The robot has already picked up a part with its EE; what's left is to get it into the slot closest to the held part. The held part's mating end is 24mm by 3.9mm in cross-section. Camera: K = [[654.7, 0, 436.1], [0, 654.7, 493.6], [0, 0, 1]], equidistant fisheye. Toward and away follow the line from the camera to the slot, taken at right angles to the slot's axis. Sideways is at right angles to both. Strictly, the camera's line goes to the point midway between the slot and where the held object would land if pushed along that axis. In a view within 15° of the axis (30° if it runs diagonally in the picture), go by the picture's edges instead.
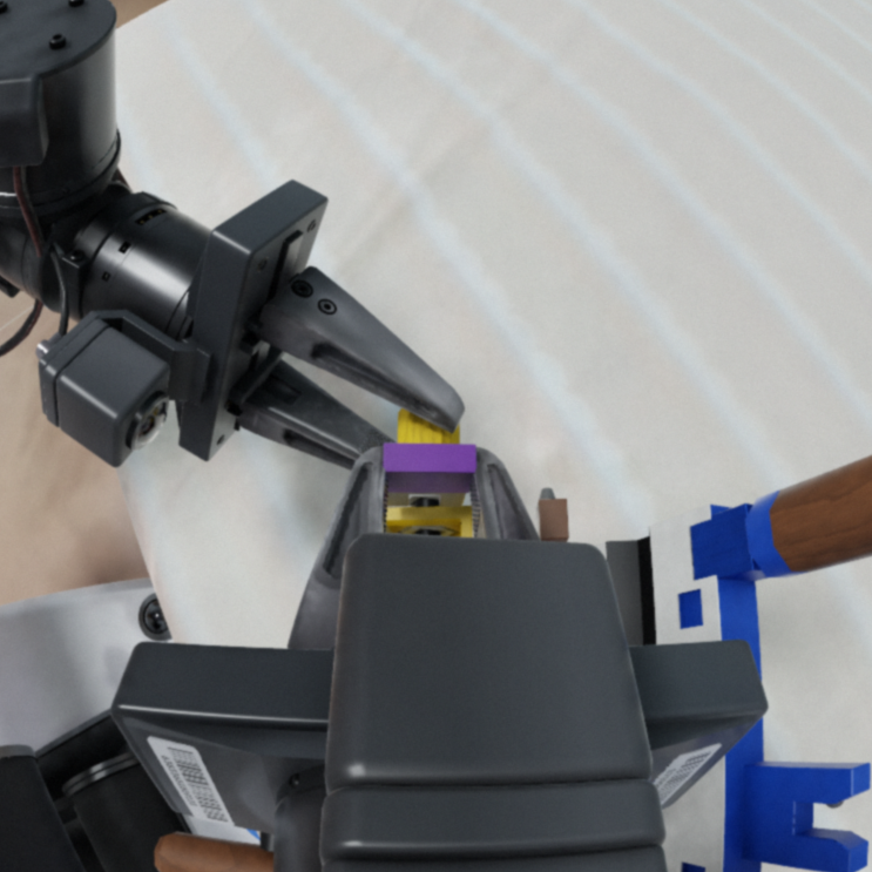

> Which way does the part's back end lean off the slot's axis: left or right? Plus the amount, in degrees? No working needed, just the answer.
9 degrees right

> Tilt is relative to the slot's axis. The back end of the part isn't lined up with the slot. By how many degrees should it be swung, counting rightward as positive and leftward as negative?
-9°

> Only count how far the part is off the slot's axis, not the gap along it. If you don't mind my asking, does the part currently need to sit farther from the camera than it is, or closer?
closer

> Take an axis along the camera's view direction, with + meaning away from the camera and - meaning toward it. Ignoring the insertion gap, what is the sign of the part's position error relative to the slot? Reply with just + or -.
+

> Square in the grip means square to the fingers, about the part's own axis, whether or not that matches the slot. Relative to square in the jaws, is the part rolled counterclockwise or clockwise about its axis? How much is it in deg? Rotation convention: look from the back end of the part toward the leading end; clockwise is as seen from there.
1 degree counterclockwise
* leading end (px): (423, 503)
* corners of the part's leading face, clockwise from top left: (387, 499), (458, 499), (458, 508), (387, 507)
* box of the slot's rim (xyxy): [385, 519, 461, 539]
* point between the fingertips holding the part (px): (428, 463)
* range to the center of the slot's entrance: 21.4 cm
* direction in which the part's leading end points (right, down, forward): [-0.06, 0.29, 0.95]
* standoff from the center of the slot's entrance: 7.4 mm
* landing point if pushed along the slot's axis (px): (426, 509)
